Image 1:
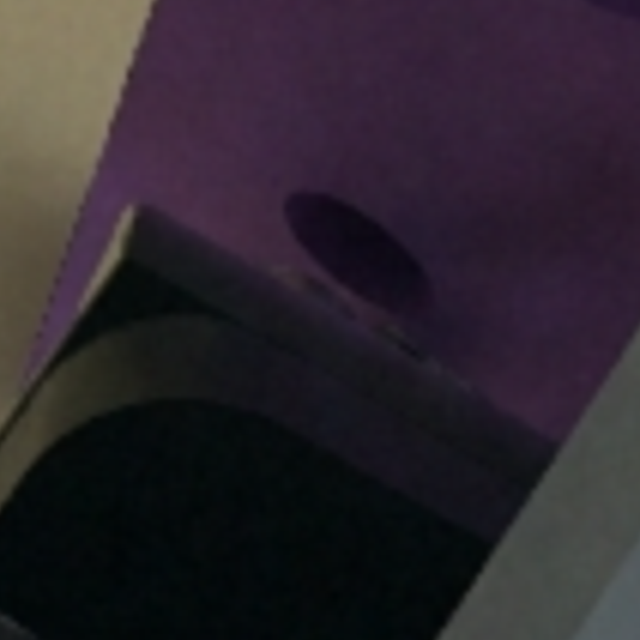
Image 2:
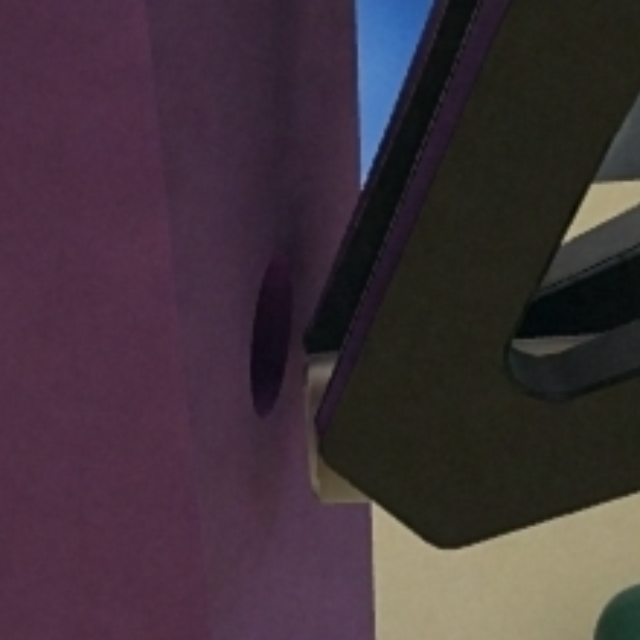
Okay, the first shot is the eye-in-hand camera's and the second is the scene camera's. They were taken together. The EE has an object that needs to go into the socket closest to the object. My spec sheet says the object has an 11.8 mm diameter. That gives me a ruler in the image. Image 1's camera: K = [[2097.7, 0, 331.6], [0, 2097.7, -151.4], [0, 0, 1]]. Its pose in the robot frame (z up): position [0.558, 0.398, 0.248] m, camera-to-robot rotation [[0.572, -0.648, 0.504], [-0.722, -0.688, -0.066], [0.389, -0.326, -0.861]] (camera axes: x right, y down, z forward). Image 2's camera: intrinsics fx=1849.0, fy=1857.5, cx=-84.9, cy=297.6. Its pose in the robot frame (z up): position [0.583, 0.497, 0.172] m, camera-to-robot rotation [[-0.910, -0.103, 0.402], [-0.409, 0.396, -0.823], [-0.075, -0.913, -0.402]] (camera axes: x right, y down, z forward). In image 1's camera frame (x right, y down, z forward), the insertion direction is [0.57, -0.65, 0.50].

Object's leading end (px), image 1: x=290, y=299
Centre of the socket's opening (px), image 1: x=358, y=255
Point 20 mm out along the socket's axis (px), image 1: x=189, y=478
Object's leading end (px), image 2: x=309, y=428
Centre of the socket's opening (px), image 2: x=272, y=334
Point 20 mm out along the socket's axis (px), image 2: x=538, y=364
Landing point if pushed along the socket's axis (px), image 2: x=270, y=423
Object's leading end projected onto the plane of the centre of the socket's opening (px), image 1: x=314, y=268
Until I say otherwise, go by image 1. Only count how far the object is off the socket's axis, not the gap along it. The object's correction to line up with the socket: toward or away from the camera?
Toward
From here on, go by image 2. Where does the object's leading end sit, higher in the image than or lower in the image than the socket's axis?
Lower
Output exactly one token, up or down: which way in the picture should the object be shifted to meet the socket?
up
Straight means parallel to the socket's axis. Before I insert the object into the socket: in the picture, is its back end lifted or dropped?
Lifted
